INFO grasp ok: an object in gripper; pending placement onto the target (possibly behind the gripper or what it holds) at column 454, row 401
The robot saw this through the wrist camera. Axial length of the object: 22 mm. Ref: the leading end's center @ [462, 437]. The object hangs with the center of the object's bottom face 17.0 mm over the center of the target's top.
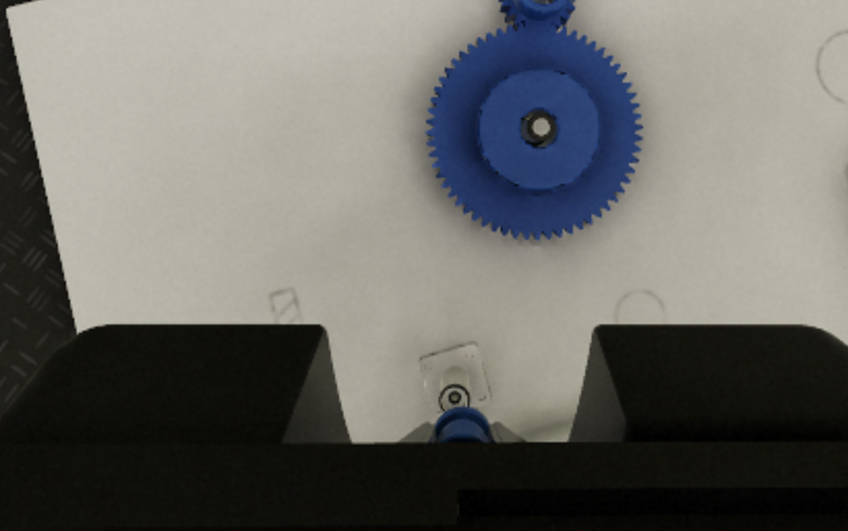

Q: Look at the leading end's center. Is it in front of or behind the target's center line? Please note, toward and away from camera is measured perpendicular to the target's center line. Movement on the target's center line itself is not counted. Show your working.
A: Leading end at [462, 437], target at [454, 401]
Gap along the axis ≈ 17.0 mm
Pushed straight on, it lands at [461, 409]
Its miss has a component of 8.3 px away from the viewer
Scale that way ≈ 3.91 px/mm
Offset = 8.3 / 3.91 = 2.1 mm
Answer: behind
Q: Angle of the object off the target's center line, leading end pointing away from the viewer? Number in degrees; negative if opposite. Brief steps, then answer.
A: If it were straight, the object would be seen about 23° from end-on
It's seen about 22° from end-on
Its rear end leans 23 - 22 = 1° toward the viewer, so its leading end points away from the viewer
Answer: 1
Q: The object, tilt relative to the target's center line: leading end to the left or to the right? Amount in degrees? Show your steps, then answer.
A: Leading end at [462, 437]
10 mm back along its center line: [462, 455]
If it were straight, that would be at [462, 456]
The difference has a component of 0.1 px to the left
At about 4.48 px/mm, that's 0.1 / 4.48 = 0.0 mm
Its rear end leans asin(0.0 / 10) = 0° that way
Answer: 0°
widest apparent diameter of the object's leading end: 64 px
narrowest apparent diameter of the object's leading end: 61 px
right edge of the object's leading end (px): [492, 436]
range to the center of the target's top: 19.0 cm
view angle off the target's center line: 20°
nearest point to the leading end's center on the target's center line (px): [454, 428]
